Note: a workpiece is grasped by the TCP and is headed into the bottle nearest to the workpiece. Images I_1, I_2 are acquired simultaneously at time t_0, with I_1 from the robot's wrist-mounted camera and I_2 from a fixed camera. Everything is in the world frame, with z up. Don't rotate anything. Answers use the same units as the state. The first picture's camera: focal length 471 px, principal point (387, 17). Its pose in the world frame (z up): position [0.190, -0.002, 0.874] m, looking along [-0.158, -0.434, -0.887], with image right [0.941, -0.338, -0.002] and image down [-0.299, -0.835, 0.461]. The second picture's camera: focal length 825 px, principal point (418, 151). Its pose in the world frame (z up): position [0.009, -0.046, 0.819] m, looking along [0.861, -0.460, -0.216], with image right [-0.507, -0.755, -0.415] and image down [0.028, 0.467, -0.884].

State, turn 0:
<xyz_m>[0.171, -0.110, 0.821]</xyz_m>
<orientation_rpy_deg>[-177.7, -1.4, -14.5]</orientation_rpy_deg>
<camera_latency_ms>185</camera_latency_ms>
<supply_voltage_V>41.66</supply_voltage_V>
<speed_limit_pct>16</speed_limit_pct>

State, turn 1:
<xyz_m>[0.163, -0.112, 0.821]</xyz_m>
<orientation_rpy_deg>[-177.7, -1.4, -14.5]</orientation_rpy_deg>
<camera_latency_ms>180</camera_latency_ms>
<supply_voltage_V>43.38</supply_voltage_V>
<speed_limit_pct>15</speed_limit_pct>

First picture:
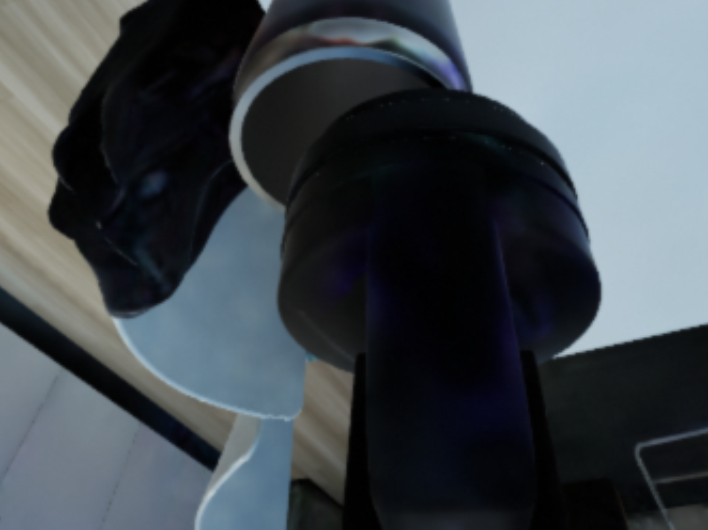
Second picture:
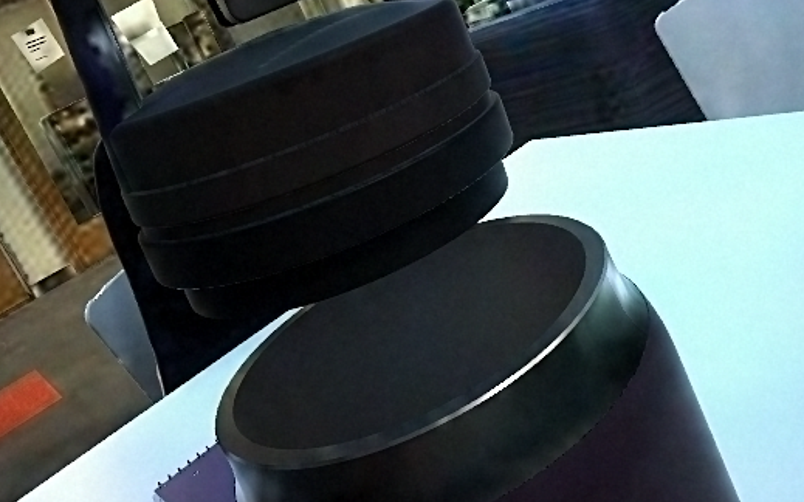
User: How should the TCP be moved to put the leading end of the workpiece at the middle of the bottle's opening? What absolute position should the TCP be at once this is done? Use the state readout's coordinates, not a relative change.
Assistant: [0.140, -0.106, 0.808]
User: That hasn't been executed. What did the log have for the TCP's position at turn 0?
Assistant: [0.171, -0.110, 0.821]
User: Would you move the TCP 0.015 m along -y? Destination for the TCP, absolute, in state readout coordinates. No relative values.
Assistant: [0.163, -0.127, 0.821]
